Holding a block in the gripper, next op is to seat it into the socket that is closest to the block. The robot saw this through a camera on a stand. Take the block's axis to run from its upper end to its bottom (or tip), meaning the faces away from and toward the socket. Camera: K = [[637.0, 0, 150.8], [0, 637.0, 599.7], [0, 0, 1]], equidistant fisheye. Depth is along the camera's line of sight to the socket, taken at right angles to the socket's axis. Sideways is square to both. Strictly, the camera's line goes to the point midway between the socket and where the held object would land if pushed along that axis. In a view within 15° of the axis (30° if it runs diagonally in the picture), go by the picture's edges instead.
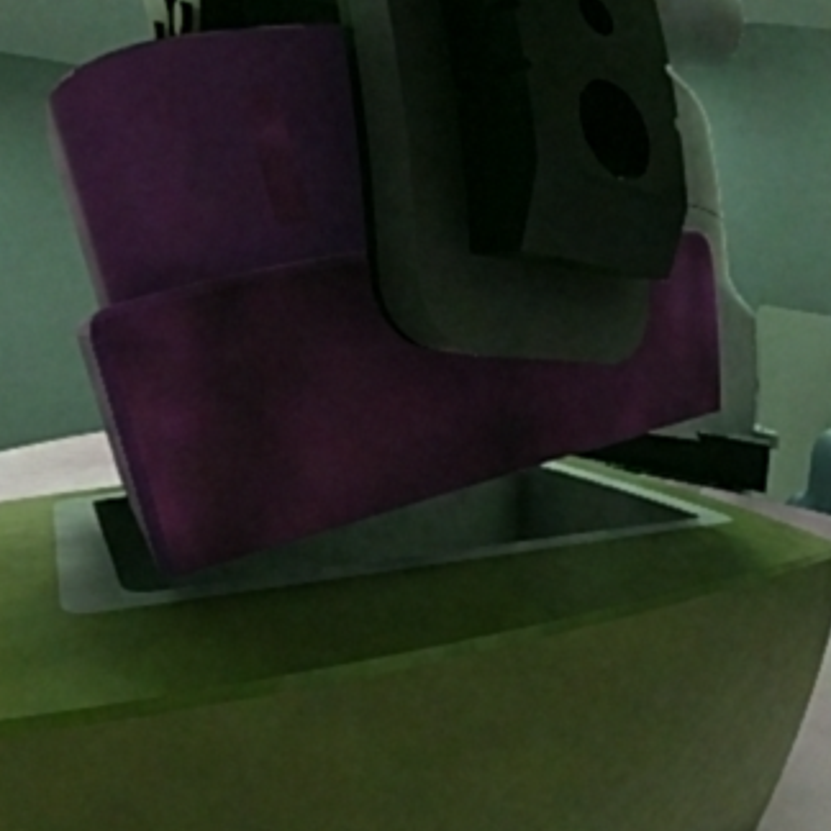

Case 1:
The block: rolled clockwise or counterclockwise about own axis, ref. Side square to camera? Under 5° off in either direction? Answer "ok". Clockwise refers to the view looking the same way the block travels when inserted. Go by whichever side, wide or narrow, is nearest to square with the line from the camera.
Counterclockwise
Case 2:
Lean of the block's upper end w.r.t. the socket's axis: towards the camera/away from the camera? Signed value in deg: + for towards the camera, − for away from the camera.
8.6
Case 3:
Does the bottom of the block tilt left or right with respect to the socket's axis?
Right
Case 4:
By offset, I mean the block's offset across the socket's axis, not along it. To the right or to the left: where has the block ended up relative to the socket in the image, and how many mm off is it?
To the right, 2.6 mm
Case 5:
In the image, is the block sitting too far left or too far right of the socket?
Right
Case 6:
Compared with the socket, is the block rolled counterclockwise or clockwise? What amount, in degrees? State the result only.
Clockwise, 1.4°
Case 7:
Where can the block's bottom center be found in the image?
(432, 434)
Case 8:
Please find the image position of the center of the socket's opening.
(407, 500)
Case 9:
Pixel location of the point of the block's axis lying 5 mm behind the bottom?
(426, 386)
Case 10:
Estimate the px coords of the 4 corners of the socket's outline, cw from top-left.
(90, 500), (526, 461), (705, 517), (124, 595)
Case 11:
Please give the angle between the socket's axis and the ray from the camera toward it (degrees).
77.2°
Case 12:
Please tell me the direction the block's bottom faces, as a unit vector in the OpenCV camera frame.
[0.26, 0.87, 0.43]
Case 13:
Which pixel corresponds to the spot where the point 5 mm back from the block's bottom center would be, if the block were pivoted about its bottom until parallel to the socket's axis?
(432, 385)
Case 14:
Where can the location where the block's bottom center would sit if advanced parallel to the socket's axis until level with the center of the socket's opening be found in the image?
(431, 508)
